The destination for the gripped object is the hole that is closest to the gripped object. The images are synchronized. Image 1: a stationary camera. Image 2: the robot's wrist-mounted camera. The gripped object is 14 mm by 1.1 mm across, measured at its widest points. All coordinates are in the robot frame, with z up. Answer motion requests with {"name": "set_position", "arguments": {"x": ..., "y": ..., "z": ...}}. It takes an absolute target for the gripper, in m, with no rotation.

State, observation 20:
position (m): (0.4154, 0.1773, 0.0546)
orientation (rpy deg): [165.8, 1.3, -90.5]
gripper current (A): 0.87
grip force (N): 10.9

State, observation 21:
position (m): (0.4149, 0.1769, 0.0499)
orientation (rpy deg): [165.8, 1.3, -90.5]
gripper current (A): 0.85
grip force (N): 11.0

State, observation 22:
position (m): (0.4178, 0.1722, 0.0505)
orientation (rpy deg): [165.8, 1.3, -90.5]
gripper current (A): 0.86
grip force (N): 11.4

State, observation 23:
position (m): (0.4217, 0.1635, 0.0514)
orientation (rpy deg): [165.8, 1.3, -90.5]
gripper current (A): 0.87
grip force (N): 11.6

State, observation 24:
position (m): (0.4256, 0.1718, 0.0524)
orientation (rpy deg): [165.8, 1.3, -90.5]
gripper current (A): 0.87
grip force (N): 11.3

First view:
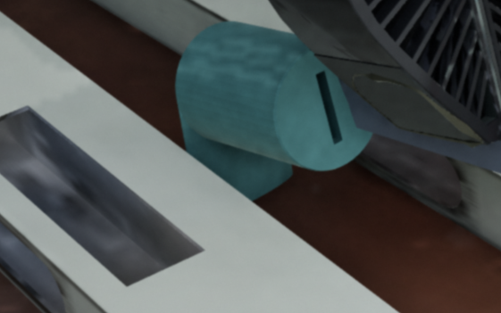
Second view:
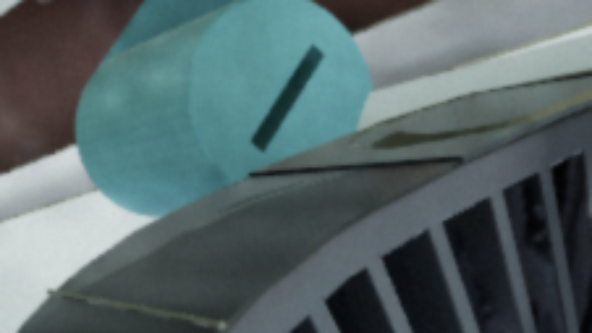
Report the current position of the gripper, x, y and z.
(0.4256, 0.1718, 0.0524)
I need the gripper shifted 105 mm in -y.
{"name": "set_position", "arguments": {"x": 0.4256, "y": 0.0668, "z": 0.0524}}
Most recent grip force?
11.3 N
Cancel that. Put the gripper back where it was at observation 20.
{"name": "set_position", "arguments": {"x": 0.4154, "y": 0.1773, "z": 0.0546}}
